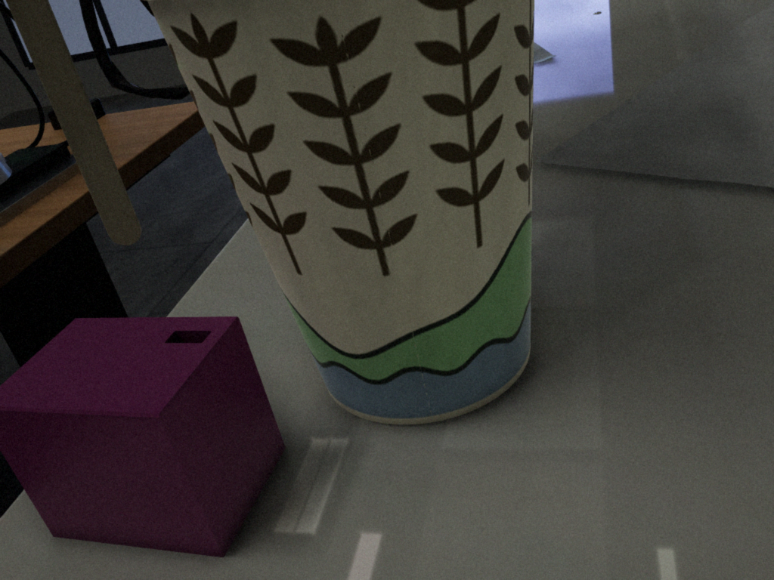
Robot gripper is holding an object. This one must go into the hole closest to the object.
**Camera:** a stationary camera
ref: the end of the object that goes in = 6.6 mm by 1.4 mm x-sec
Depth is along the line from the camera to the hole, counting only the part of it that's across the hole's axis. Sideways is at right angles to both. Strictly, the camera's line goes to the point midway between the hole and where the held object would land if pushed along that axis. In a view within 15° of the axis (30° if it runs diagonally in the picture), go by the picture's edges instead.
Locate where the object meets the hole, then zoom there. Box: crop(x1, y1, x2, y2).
crop(30, 40, 410, 420)
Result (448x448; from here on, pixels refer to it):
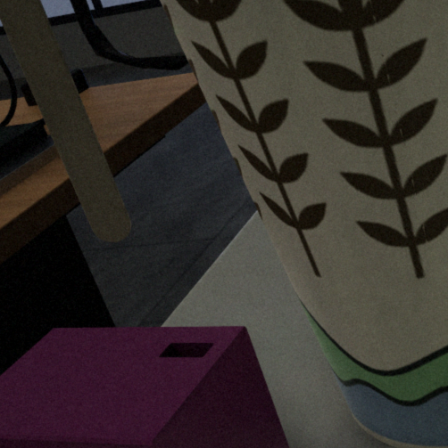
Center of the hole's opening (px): (186, 350)
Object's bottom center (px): (118, 240)
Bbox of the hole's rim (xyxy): [157, 342, 214, 357]
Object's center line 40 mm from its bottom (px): (21, 13)
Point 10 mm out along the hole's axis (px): (168, 306)
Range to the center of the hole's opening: 17.3 cm
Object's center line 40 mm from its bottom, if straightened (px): (22, 12)
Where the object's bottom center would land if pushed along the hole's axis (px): (167, 357)
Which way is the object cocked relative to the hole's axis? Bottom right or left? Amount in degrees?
0°
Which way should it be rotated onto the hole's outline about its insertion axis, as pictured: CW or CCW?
CW
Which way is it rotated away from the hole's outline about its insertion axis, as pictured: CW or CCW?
CCW
